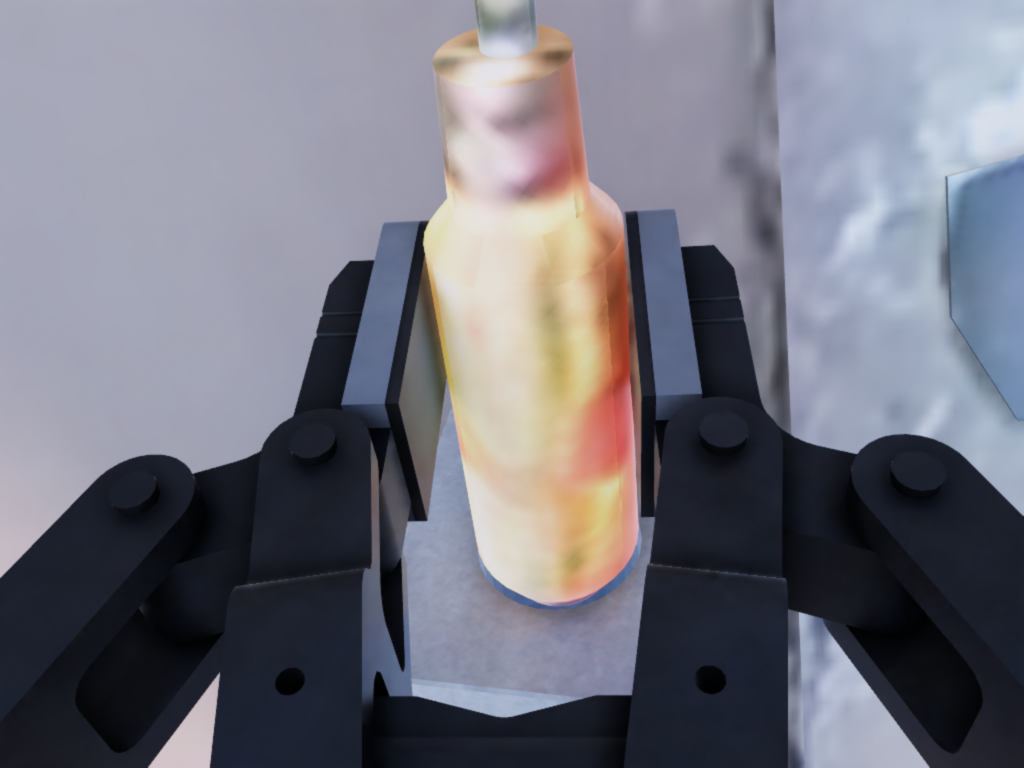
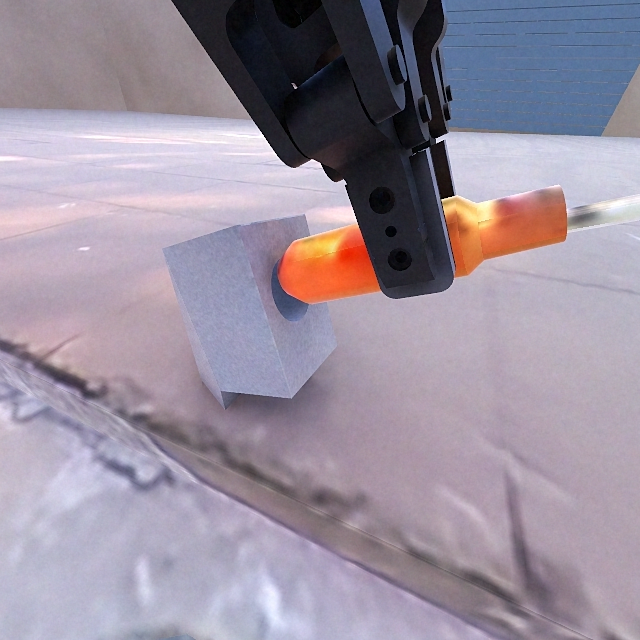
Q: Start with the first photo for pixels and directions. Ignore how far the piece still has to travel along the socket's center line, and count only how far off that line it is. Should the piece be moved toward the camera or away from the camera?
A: away from the camera
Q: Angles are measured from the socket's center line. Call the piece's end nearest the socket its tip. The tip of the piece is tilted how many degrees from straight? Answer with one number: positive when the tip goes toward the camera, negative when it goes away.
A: -2.9°
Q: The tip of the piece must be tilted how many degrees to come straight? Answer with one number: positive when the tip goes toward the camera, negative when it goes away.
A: +2.9°
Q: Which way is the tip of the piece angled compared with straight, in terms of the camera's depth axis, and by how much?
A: Away from the camera, 2.9°
